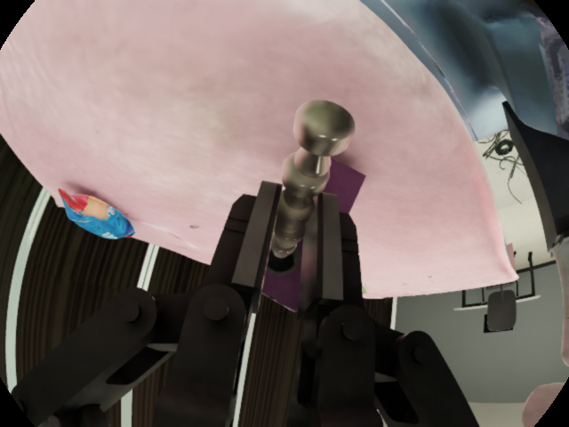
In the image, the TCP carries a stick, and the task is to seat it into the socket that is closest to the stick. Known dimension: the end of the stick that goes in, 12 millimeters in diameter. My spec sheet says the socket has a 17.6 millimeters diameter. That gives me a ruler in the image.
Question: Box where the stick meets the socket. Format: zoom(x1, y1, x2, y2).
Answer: zoom(230, 200, 330, 300)
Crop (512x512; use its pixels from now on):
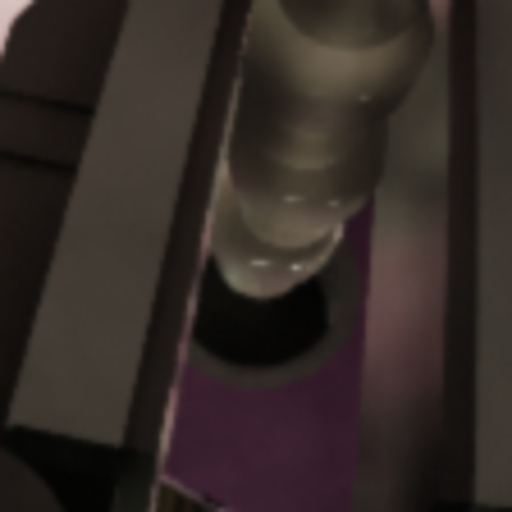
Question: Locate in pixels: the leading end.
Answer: [259, 259]
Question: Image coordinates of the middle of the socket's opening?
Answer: [256, 285]
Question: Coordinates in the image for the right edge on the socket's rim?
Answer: [340, 286]
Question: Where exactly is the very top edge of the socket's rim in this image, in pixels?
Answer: [257, 205]
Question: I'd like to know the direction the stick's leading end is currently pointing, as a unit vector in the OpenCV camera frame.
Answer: [-0.11, 0.44, 0.89]
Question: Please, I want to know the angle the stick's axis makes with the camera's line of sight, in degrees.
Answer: 18
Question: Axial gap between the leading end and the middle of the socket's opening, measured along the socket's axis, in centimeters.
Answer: Can't tell exactly from nearly end-on: probably 0.6 to 1.9 cm. A side view would settle it.
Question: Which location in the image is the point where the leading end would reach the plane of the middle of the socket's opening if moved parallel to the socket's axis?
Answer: [256, 283]
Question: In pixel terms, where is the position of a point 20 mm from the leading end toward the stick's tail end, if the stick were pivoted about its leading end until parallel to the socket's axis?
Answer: [267, 198]
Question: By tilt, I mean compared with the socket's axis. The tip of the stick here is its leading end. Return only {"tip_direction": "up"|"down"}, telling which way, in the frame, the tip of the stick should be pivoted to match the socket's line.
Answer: {"tip_direction": "up"}
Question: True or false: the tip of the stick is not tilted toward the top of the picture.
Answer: True
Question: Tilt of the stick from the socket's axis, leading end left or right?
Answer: left
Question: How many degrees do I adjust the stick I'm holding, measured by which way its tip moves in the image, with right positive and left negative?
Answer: 4°
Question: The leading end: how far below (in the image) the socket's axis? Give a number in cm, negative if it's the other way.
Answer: 0.0
